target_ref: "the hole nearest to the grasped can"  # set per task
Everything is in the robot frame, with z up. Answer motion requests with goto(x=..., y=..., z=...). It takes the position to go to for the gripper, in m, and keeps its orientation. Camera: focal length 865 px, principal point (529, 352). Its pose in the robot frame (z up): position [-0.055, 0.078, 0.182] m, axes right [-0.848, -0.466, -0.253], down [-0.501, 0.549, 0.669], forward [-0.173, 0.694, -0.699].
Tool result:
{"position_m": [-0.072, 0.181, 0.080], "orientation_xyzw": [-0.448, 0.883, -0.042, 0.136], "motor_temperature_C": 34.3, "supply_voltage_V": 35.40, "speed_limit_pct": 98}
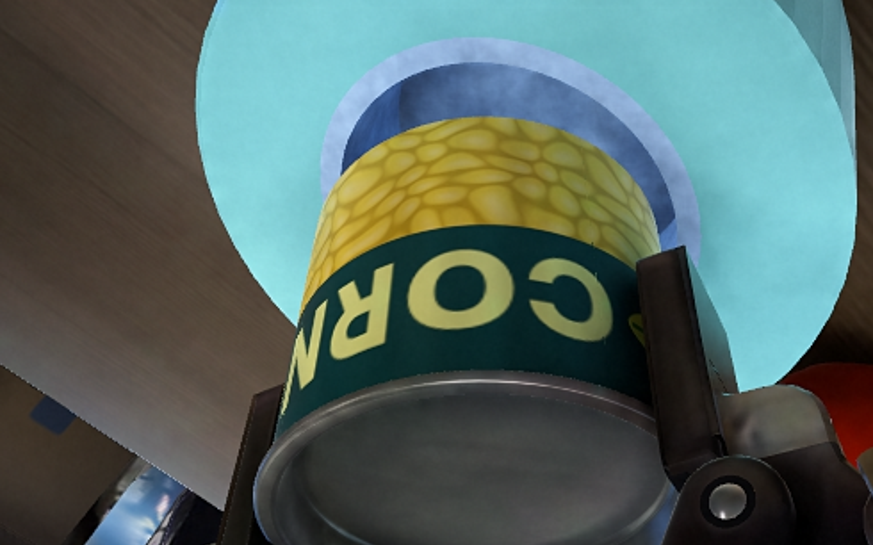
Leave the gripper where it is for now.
goto(x=-0.072, y=0.181, z=0.080)

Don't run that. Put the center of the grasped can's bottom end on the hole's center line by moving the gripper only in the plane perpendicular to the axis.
goto(x=-0.072, y=0.180, z=0.080)
